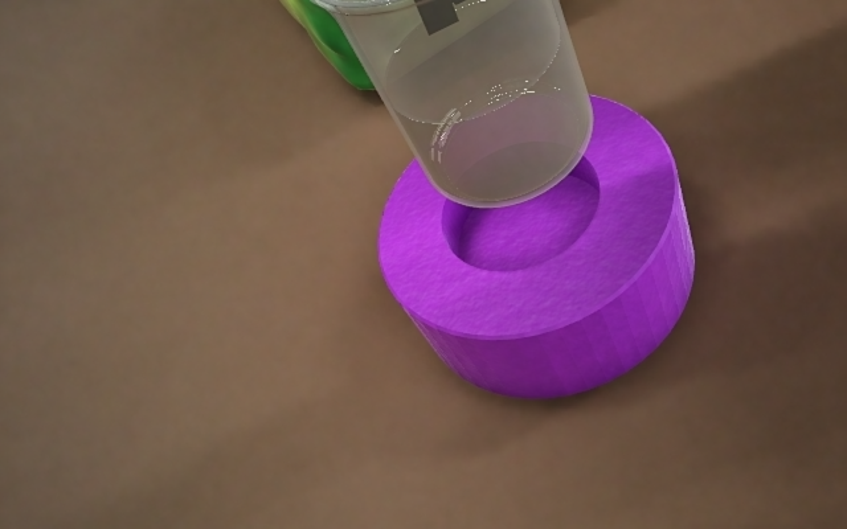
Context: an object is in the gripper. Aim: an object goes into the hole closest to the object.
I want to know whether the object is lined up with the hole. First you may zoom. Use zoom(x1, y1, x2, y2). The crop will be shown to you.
zoom(360, 0, 800, 440)
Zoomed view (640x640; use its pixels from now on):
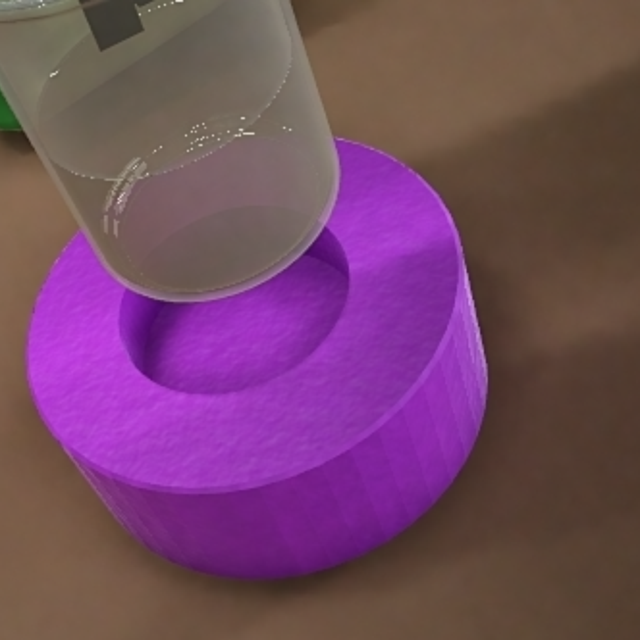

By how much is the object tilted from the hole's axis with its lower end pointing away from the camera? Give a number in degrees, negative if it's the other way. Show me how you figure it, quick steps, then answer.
If it were straight, the object would be seen about 46° from end-on
It's seen about 47° from end-on
Its tail end leans 47 - 46 = 1° away from the camera, so its lower end points toward the camera
=> -1

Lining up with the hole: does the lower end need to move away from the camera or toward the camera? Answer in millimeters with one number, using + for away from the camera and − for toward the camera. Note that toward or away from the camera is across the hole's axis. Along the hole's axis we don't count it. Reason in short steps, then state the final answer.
Lower end at [219, 214], hole at [230, 295]
Gap along the axis ≈ 17.7 mm
Pushed straight in, it lands at [254, 295]
Its miss has a component of 10.2 px toward the camera
Scale that way ≈ 5.11 px/mm
Offset = 10.2 / 5.11 = 2.0 mm
=> 2.0

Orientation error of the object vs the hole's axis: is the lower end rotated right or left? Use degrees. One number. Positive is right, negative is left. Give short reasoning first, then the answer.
Lower end at [219, 214]
30 mm back along its center line: [142, 39]
If it were straight, that would be at [143, 40]
The difference has a component of 0.6 px left
At about 8.85 px/mm, that's 0.6 / 8.85 = 0.1 mm
Its tail end leans asin(0.1 / 30) = 0° that way
=> 0

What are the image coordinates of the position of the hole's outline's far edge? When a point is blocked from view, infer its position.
[196, 219]

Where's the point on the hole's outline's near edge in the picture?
[267, 381]

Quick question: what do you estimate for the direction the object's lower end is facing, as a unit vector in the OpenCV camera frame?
[0.37, 0.56, 0.74]
